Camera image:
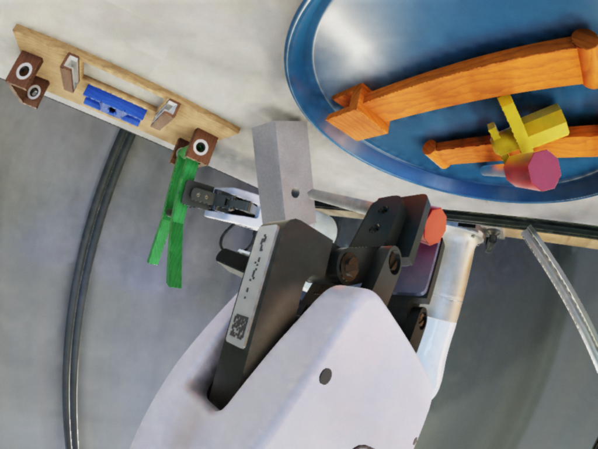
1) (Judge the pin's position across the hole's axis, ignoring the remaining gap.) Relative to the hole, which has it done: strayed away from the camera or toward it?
toward

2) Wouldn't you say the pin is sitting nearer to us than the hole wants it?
Yes

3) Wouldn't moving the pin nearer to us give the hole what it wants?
No

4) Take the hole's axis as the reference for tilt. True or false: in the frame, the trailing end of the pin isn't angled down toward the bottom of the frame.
False

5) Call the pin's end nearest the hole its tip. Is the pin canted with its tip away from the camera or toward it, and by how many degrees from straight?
Tip away from the camera, 16°

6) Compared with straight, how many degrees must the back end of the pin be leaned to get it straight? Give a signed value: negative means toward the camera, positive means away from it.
+16°

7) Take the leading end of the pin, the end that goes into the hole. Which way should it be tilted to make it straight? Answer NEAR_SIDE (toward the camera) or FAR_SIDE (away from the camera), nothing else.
NEAR_SIDE
